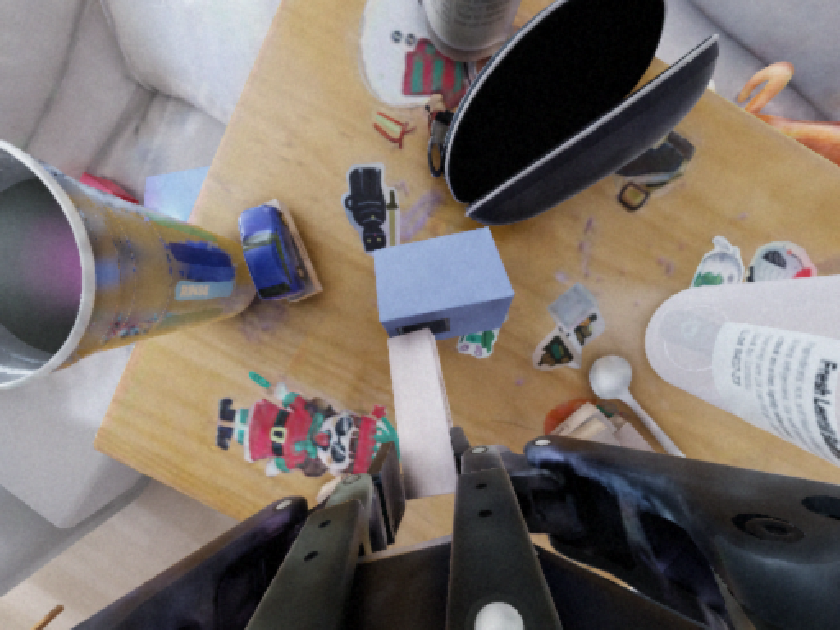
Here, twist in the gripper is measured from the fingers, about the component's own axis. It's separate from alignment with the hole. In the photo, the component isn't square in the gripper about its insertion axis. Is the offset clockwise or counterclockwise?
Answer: Counterclockwise

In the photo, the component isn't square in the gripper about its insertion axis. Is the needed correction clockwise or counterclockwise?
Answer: Clockwise

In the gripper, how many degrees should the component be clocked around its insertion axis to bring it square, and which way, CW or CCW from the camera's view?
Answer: 11° CW

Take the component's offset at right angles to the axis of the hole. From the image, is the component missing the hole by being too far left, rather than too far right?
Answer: Yes

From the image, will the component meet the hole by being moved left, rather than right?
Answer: No

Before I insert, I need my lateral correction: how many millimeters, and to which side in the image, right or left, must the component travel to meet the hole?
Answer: 7.9 mm, right

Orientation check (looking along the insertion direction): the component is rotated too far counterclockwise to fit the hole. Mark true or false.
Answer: True

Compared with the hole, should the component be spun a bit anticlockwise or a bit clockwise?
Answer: clockwise
